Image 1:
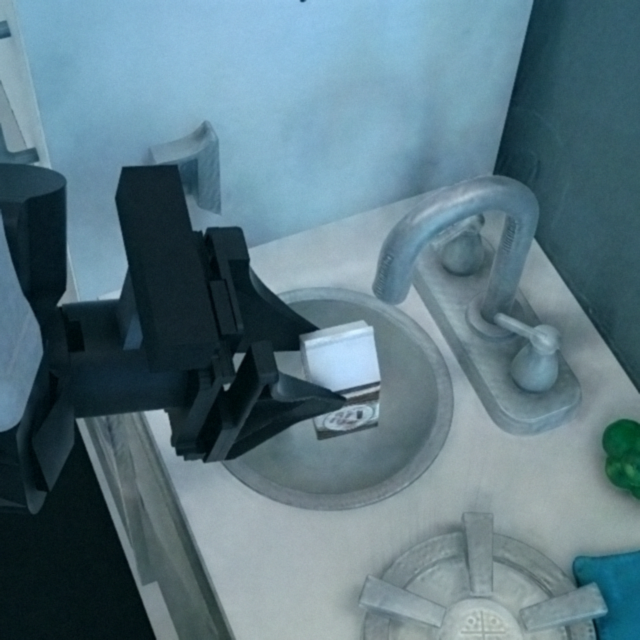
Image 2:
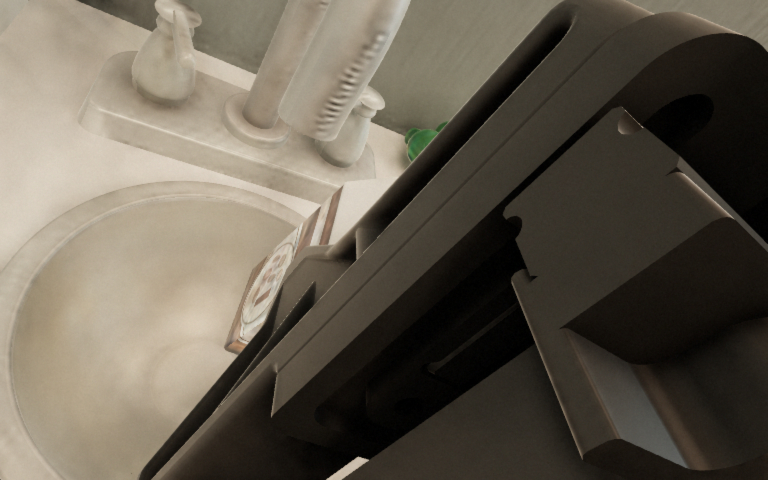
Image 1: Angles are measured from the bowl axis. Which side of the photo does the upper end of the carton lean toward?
The left.

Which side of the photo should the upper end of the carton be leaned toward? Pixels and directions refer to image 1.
The right.

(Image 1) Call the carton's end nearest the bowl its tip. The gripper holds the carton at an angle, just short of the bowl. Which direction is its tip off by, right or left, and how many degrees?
Right, 3 degrees

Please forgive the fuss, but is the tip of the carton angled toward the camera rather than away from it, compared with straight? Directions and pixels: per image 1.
No

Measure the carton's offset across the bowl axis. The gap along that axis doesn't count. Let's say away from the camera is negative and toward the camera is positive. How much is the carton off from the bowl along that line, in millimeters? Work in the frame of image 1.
+15.8 mm

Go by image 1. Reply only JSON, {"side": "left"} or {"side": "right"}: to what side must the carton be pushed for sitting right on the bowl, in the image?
{"side": "left"}

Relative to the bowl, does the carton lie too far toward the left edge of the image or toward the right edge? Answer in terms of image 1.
It lies too far toward the right edge.
